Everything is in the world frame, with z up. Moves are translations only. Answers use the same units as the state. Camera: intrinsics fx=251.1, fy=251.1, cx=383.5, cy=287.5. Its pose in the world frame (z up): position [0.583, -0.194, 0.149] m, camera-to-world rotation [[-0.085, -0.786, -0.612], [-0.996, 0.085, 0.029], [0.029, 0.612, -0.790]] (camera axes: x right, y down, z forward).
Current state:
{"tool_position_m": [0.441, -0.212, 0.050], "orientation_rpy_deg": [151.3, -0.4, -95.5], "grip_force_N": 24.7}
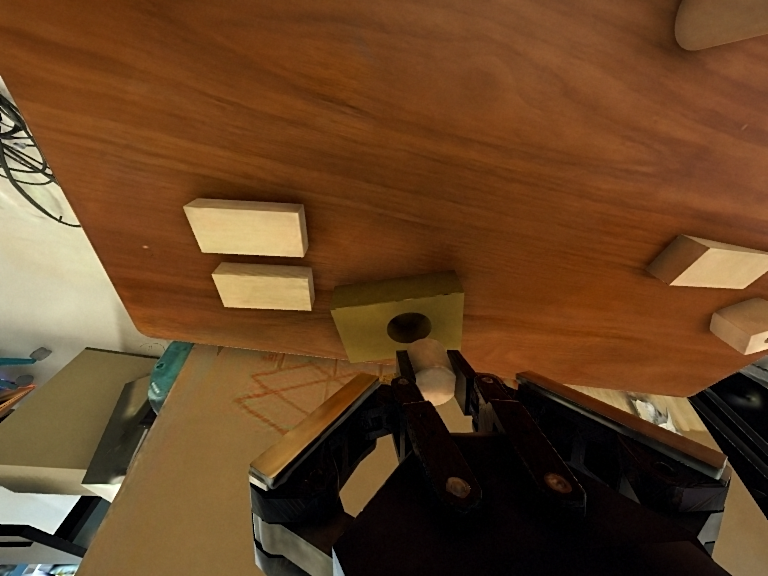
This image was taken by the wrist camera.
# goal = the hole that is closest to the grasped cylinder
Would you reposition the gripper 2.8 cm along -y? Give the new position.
[0.441, -0.240, 0.050]
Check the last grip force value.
24.7 N
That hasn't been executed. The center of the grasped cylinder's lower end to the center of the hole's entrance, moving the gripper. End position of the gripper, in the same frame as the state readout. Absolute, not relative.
[0.451, -0.203, 0.033]
